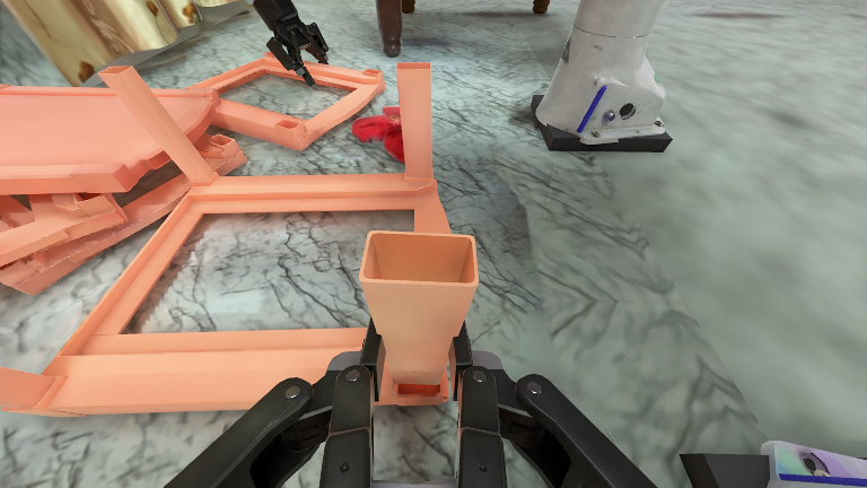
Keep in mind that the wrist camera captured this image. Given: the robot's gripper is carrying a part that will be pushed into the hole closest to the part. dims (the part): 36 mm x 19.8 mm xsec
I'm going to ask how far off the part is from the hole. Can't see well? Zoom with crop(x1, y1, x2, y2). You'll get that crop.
crop(330, 300, 470, 440)
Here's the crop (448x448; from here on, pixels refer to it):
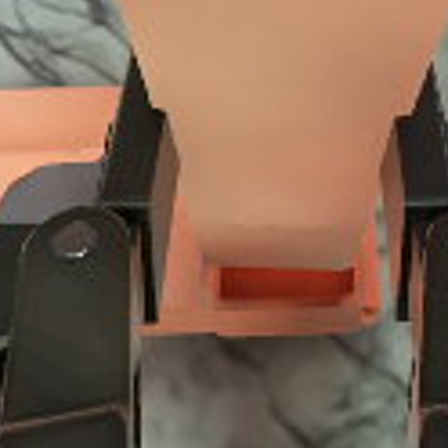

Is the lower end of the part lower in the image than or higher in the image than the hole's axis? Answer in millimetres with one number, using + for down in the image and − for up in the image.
-4.9

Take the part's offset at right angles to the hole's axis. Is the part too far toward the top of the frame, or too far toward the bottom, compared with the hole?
Too far toward the top

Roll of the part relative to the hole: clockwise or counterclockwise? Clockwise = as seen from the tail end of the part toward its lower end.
Clockwise

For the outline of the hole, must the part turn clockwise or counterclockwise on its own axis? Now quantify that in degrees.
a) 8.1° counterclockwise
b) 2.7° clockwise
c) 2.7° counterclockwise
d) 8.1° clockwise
c

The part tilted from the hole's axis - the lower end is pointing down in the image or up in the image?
Up

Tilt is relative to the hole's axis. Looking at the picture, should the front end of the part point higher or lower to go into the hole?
lower

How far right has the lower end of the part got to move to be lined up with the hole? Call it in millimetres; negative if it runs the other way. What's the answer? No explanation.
0.3
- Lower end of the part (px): x=280, y=222
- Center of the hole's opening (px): x=282, y=254
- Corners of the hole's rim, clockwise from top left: x=211, y=213, x=354, y=209, x=358, y=298, x=206, y=303
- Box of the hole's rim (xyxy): [206, 209, 358, 303]
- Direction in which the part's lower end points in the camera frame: [-0.05, 0.60, 0.80]
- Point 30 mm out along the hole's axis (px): x=276, y=223

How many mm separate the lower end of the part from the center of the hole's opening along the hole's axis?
Unclear from nearly end-on: roughly 0 to 23 mm. A side view would settle it.
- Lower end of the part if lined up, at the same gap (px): x=280, y=244
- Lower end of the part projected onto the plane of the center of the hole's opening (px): x=282, y=233
